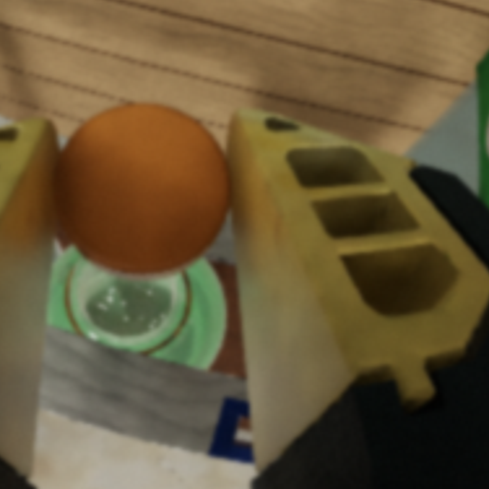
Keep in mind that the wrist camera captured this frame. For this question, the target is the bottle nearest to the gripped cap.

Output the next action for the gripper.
Tilt the gripped cap's top 6° toward the top of the picture, pivoting on its leading end. Shift the gripped cap 3 mm left and 13 mm toward the bottom of the picture. Then push it straight on.
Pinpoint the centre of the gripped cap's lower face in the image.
(142, 199)
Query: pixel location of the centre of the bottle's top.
(126, 288)
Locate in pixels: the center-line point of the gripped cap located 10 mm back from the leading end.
(142, 187)
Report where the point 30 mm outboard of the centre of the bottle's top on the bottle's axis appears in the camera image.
(123, 264)
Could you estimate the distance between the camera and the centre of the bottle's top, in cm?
12.7 cm
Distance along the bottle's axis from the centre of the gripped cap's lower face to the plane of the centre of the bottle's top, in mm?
Hard to tell when looking along the axis: probably 23 to 37 mm. A look from the side would help.
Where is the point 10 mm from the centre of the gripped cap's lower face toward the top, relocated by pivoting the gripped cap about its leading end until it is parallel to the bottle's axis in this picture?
(143, 181)
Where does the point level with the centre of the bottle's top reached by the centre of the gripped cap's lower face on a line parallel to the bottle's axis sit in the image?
(141, 233)
